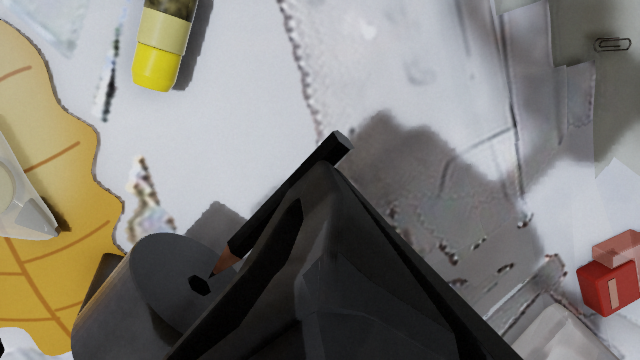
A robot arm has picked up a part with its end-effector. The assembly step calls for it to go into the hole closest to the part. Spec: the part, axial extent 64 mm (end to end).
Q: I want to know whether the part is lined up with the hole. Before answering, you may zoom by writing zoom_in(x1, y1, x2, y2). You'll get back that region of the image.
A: zoom_in(140, 170, 280, 310)
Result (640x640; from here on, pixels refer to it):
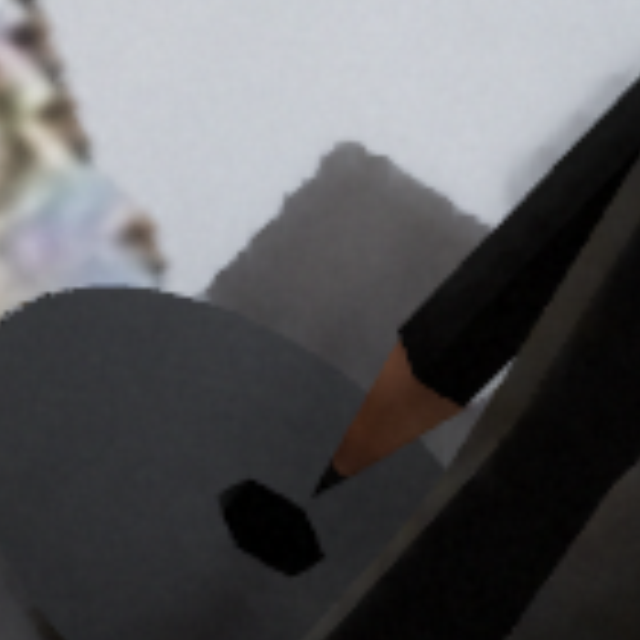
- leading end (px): (311, 498)
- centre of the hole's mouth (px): (270, 527)
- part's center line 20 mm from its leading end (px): (481, 323)
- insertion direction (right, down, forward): [-0.65, 0.72, 0.24]
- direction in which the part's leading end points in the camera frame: [-0.65, 0.66, 0.38]
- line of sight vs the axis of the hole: 57.1°
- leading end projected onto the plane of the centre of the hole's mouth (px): (288, 524)

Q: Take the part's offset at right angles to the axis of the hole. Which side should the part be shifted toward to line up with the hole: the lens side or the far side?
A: the lens side

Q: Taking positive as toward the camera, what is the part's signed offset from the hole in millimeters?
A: -1.7 mm

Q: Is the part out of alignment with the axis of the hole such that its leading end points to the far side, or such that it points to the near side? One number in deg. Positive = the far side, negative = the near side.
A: 8.2

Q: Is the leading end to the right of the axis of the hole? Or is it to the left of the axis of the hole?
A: right
